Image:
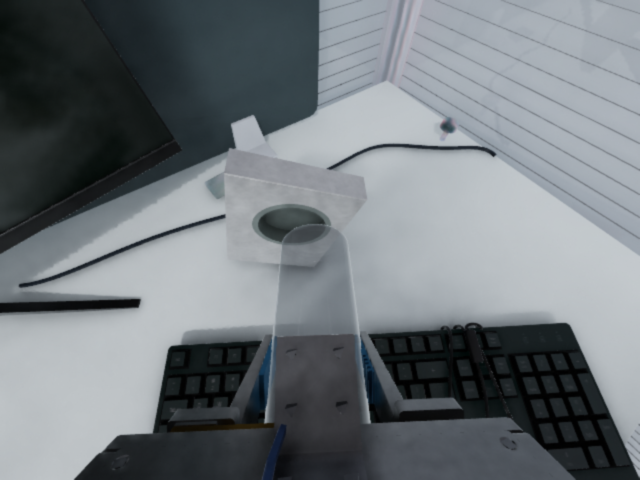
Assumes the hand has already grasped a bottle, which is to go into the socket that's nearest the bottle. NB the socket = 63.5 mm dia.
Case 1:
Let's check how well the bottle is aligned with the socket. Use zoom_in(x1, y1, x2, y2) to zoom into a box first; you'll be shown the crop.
zoom_in(200, 160, 400, 360)
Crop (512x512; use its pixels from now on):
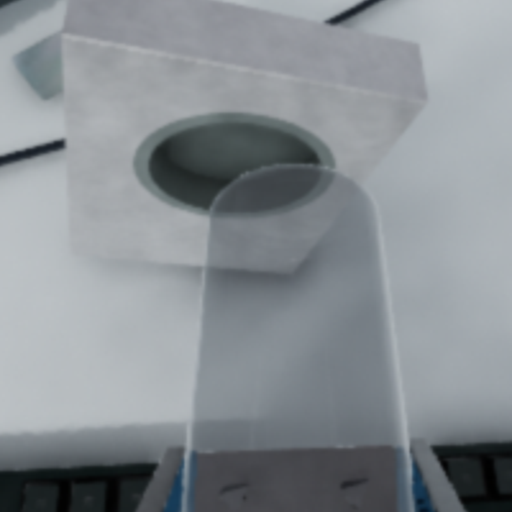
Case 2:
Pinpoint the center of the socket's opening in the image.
(236, 173)
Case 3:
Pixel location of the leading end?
(294, 212)
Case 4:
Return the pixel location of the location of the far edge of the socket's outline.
(239, 213)
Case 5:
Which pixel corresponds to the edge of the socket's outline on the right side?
(321, 173)
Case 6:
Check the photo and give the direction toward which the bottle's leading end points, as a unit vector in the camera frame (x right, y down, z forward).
[-0.02, -0.80, 0.61]
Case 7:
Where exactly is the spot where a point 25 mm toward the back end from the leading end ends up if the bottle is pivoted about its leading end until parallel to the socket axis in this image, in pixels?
(296, 275)
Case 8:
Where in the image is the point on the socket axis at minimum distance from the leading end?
(235, 206)
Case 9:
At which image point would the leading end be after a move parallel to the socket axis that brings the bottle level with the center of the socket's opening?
(293, 179)
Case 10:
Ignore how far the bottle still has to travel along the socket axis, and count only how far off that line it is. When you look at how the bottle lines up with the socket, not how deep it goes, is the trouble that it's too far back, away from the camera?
Yes
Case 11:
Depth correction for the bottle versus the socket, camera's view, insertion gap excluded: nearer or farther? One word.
nearer
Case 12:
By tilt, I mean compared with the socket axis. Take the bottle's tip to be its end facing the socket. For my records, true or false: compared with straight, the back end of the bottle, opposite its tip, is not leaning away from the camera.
True
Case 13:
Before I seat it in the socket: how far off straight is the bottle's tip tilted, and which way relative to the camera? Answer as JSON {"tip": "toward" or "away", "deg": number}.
{"tip": "away", "deg": 9}
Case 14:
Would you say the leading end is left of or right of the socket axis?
right
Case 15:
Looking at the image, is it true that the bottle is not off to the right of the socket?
No
